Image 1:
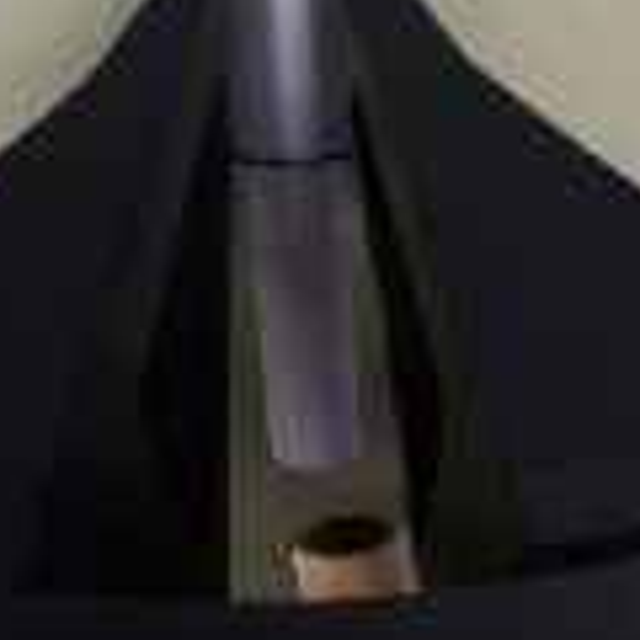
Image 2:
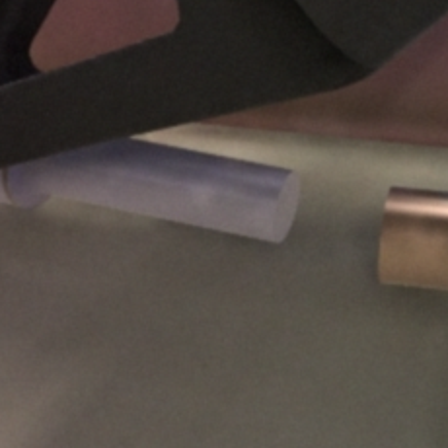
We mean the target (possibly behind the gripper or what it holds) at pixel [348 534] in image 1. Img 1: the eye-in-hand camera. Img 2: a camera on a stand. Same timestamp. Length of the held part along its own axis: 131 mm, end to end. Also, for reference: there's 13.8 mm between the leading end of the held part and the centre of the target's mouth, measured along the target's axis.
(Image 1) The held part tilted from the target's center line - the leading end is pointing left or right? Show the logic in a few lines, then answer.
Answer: Leading end at (316, 451)
30 mm back along its center line: (297, 215)
If it were straight, that would be at (278, 213)
The difference has a component of 18.2 px right
At about 9.17 px/mm, that's 18.2 / 9.17 = 2.0 mm
Its tail end leans asin(2.0 / 30) = 4° that way, so its leading end points left
So: left
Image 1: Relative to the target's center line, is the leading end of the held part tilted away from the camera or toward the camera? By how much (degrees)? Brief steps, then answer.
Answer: If it were straight, the held part would be seen about 67° from end-on
It's seen about 63° from end-on
Its tail end leans 67 - 63 = 4° toward the camera, so its leading end points away from the camera
So: 4° away
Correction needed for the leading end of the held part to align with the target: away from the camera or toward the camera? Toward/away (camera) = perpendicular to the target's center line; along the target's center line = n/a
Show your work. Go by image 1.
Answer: Image 1: leading end at (316, 451), target at (348, 534)
Image 2: leading end at (287, 206), target at (387, 233)
Let g be the gap along the axis, d the offset away from image 1's camera, and s the offset to the right in image 1
s ≈ -1.9 mm
In image 1 it looks 10.8 mm out along the axis: 0.89 g + 0.47 d = 10.8
In image 2 it looks -2.3 mm across the axis (down is positive): 0.93 d - 0.36 s = -2.3
Solving: g = 13.8 mm, d = -3.2 mm
So: away
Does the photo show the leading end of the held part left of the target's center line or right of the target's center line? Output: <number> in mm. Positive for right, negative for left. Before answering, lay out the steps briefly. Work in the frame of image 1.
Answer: Leading end at (316, 451), target at (348, 534)
Gap along the axis ≈ 13.8 mm
Pushed straight in, it lands at (334, 548)
Its miss has a component of 16.4 px left
Scale that way ≈ 8.72 px/mm
Offset = 16.4 / 8.72 = 1.9 mm
So: -1.9
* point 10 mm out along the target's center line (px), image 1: (336, 466)
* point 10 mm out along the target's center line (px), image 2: (316, 226)
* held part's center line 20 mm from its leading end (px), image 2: (151, 179)
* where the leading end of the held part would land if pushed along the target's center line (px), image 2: (386, 216)
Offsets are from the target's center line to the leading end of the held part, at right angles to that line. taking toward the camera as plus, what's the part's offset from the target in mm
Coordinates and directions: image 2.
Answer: +2.9 mm
